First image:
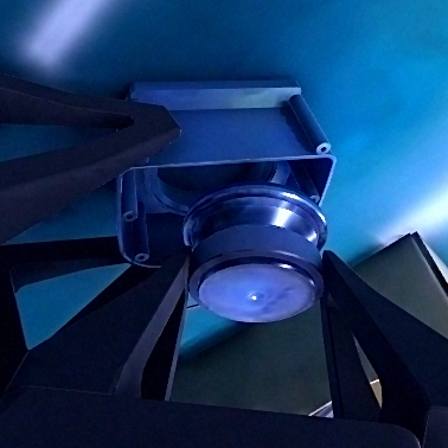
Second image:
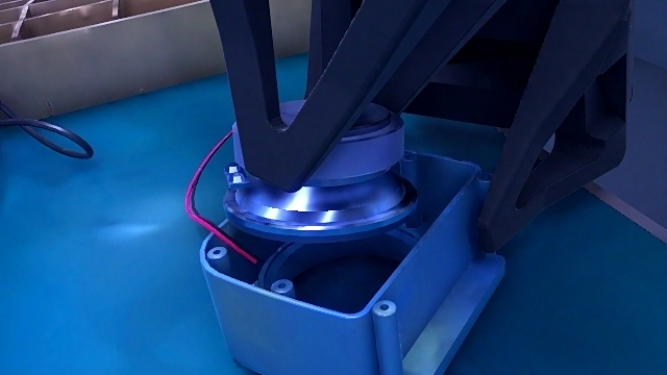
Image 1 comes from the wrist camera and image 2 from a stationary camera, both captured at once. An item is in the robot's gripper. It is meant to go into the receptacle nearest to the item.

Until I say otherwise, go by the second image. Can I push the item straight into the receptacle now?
No. Swing the item's tail end 6 degrees to the left and 12 degrees nearer to the camera, pivoting on its leading end. Move the item 5 mm to the right and 8 mm further from the camera. Then push it straight in.
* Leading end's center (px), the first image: (253, 228)
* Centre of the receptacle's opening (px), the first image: (224, 216)
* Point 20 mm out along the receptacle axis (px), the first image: (236, 262)
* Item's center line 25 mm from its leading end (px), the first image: (256, 292)
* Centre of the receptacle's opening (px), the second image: (338, 210)
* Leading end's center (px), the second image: (320, 205)
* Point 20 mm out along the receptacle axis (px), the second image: (330, 150)
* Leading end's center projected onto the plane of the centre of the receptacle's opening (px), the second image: (324, 228)
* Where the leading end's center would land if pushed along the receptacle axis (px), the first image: (248, 212)

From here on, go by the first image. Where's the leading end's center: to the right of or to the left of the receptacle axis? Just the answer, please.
Right

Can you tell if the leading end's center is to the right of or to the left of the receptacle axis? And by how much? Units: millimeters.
Right, 9 mm
